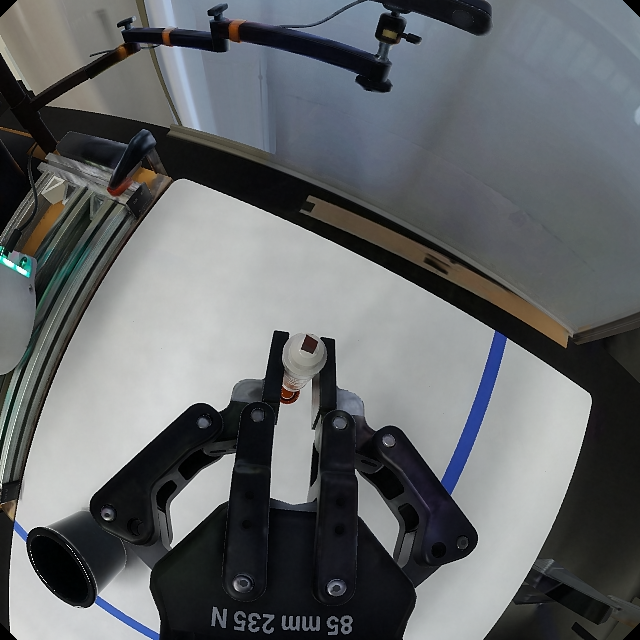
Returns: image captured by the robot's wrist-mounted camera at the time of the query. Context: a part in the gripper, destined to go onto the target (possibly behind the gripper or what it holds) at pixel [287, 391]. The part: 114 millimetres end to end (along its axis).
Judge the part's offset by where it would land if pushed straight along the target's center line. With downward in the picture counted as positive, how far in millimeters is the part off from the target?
-8.9 mm

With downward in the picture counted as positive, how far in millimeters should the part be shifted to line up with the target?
+8.9 mm

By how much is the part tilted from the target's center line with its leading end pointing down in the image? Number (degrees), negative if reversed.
+3

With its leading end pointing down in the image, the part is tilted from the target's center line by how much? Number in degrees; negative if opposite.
+3

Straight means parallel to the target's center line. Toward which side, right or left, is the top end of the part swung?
right

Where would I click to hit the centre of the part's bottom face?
(293, 378)

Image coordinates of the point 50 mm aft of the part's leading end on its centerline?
(298, 368)

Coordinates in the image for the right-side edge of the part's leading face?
(306, 378)

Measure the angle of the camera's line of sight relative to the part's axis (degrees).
6°

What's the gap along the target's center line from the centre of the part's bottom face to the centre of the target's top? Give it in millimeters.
Hard to tell from nearly end-on: roughly 0 to 13 mm. A side view would settle it.

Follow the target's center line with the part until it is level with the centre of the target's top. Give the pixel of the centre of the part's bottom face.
(293, 378)

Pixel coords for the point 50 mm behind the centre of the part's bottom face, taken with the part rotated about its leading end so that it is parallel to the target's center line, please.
(294, 373)

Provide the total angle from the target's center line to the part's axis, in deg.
3°

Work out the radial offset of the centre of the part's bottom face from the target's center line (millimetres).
9.8 mm
